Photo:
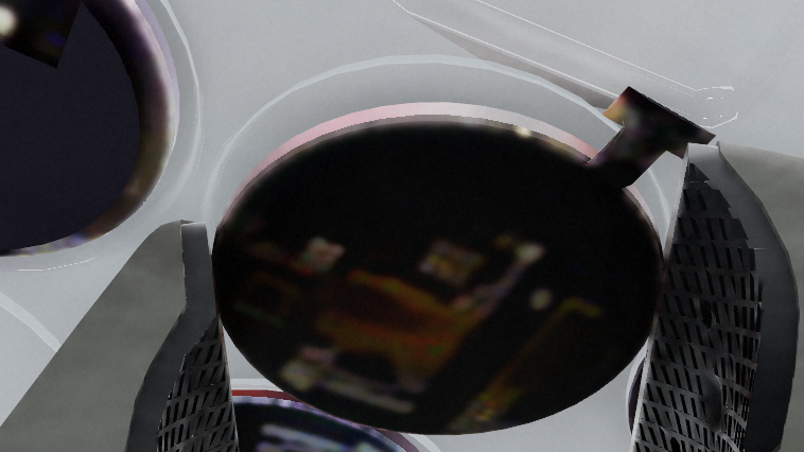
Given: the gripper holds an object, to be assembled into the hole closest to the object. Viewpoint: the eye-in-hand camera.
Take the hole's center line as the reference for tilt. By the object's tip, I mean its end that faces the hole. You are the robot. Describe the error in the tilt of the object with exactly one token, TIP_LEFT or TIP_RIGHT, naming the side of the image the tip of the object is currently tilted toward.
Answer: TIP_LEFT
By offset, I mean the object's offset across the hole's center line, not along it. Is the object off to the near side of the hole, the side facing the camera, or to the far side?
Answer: far
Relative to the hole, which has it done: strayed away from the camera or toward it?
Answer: away
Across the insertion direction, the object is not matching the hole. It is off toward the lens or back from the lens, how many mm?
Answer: Back from the lens, 1 mm.
